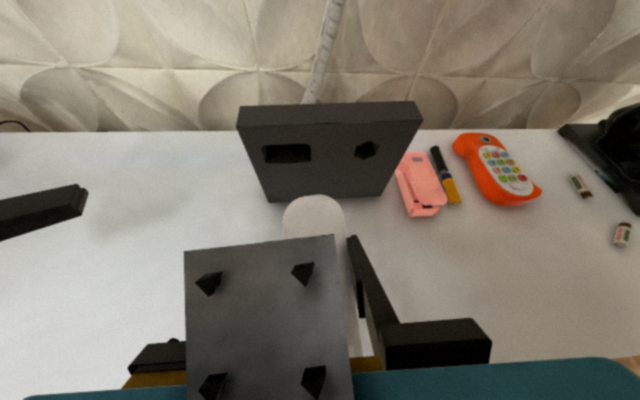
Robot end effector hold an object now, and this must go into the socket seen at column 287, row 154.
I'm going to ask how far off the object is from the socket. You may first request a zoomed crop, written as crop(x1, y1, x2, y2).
crop(230, 60, 400, 230)
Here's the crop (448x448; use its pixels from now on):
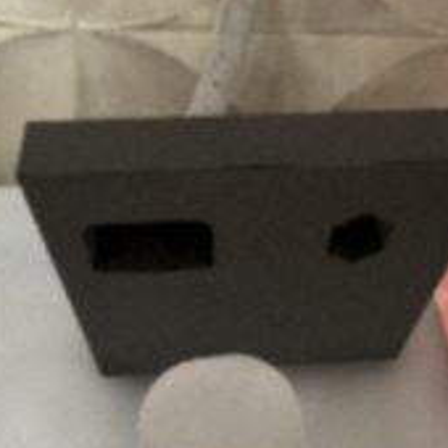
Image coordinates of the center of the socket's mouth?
(150, 249)
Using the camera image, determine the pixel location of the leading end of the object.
(215, 363)
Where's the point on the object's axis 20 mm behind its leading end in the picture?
(223, 435)
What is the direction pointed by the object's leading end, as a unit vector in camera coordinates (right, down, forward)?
[-0.11, -0.96, 0.25]
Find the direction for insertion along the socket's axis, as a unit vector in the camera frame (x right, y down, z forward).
[-0.08, -0.86, 0.50]
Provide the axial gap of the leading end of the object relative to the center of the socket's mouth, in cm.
6.1 cm
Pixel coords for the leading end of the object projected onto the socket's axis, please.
(150, 398)
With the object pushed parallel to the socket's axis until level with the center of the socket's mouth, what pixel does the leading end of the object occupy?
(204, 207)
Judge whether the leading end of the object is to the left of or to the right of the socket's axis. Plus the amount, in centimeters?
right, 1.9 cm
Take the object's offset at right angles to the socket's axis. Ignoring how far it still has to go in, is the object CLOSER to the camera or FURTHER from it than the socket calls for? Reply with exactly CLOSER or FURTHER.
CLOSER
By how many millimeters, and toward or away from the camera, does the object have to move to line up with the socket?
20 mm away from the camera.
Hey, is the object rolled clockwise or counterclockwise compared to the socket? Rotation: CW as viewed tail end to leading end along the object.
counterclockwise
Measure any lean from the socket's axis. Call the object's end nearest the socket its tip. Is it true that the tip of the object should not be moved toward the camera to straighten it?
Yes
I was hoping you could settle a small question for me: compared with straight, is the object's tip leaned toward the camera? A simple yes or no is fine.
Yes
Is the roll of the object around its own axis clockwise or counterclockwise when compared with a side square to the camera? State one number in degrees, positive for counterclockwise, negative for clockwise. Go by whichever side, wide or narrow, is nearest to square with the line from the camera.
8
